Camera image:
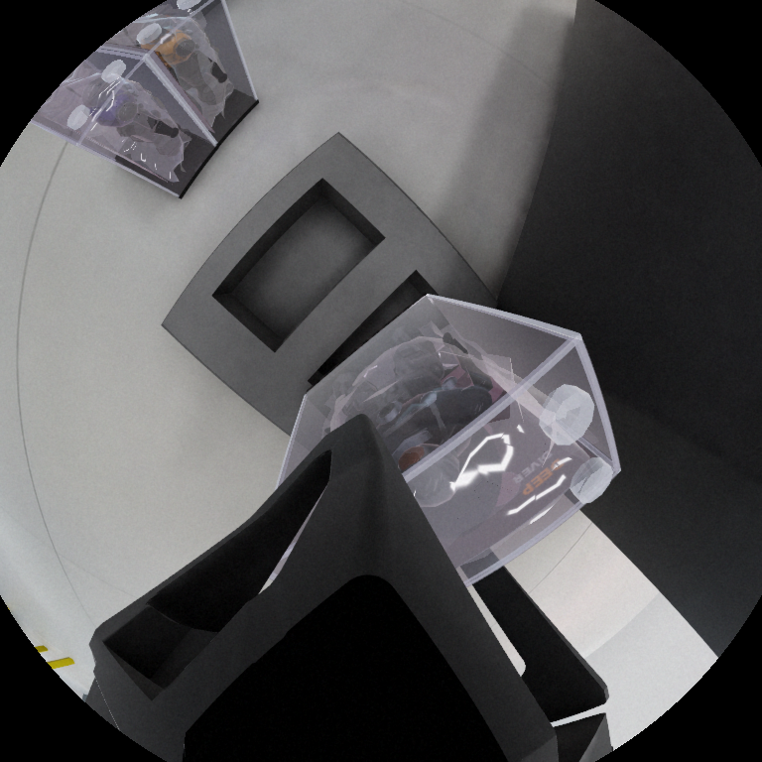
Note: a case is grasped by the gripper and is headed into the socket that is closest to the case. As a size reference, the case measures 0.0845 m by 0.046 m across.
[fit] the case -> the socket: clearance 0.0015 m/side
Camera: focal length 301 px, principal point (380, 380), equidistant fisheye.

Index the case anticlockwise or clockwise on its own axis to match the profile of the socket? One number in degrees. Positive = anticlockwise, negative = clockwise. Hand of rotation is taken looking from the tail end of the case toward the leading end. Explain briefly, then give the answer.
Across its leading end, its midline runs from (332, 419) to (449, 326)
Matched to the socket, that would run from (337, 424) to (444, 320)
So it's rolled about 6° clockwise
Final answer: 6

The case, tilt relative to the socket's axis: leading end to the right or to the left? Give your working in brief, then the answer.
Leading end at (389, 373)
50 mm back along its center line: (406, 412)
If it were straight, that would be at (415, 410)
The difference has a component of 8.8 px to the left
At about 2.42 px/mm, that's 8.8 / 2.42 = 3.6 mm
Its tail end leans asin(3.6 / 50) = 4° that way, so its leading end points to the right
Final answer: right

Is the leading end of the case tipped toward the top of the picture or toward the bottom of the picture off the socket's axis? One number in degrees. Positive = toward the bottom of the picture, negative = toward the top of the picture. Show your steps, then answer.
Leading end at (389, 373)
50 mm back along its center line: (406, 412)
If it were straight, that would be at (415, 410)
The difference has a component of 1.7 px toward the bottom of the picture
At about 2.29 px/mm, that's 1.7 / 2.29 = 0.7 mm
Its tail end leans asin(0.7 / 50) = 1° that way, so its leading end points toward the top of the picture
Final answer: -1

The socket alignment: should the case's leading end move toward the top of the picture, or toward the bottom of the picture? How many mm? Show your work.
Leading end at (389, 373), socket at (390, 354)
Gap along the axis ≈ 8.3 mm
Pushed straight in, it lands at (386, 369)
Its miss has a component of 15.4 px toward the bottom of the picture
Scale that way ≈ 1.68 px/mm
Offset = 15.4 / 1.68 = 9.2 mm
Final answer: 9.2 mm up
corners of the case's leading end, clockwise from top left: (305, 391), (424, 292), (470, 357), (358, 444)
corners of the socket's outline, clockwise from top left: (416, 269), (468, 330), (367, 431), (307, 380)
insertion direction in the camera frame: [-0.18, -0.31, 0.93]
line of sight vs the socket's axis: 18 deg
